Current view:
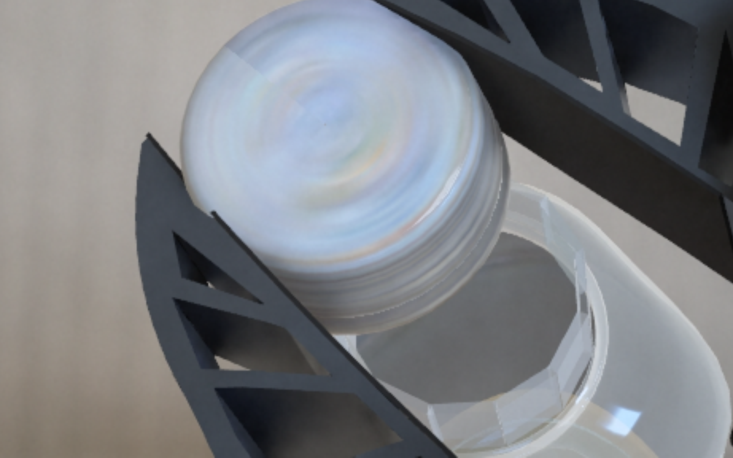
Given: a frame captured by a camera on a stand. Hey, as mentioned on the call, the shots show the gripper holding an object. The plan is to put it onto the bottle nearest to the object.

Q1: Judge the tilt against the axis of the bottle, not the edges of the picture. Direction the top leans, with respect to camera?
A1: Away from the camera.
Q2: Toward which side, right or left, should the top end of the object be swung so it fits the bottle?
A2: right
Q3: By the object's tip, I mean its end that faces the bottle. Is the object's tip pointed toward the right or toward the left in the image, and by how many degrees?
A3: Toward the right, 3.2°
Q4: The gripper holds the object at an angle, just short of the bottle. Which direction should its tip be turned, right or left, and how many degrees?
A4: Left, 3.2 degrees
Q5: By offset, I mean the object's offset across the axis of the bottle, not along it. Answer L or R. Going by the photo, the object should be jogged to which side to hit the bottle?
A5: R
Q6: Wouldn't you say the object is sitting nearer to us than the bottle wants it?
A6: No
